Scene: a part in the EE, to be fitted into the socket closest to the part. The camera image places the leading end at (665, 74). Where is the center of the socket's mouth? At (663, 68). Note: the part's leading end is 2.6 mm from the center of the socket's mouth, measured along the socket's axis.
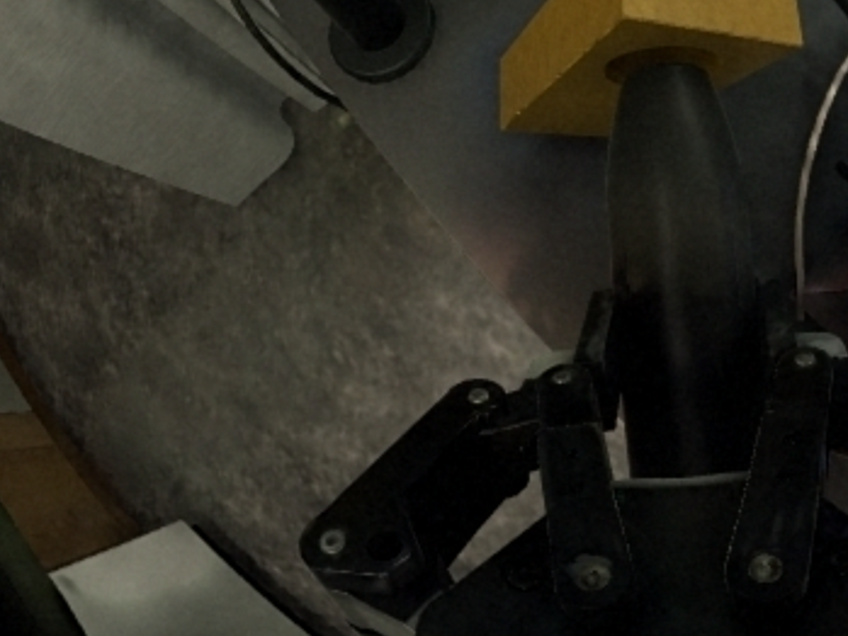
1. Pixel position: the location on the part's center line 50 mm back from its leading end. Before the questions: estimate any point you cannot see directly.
(680, 248)
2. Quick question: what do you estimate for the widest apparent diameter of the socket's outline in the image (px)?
121 px
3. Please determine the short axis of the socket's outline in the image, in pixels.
40 px
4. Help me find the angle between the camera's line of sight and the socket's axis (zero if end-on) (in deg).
71°
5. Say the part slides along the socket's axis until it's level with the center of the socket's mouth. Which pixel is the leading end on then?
(664, 65)
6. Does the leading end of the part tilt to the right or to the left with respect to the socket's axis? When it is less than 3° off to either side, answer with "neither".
neither
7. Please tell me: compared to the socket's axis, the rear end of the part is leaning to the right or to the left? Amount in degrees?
right, 1°
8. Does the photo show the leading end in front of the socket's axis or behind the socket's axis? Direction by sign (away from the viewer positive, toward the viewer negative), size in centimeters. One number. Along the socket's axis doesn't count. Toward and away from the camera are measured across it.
-0.25
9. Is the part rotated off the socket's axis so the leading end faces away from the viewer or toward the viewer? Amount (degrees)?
toward, 1°
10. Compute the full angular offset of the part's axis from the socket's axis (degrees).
1°
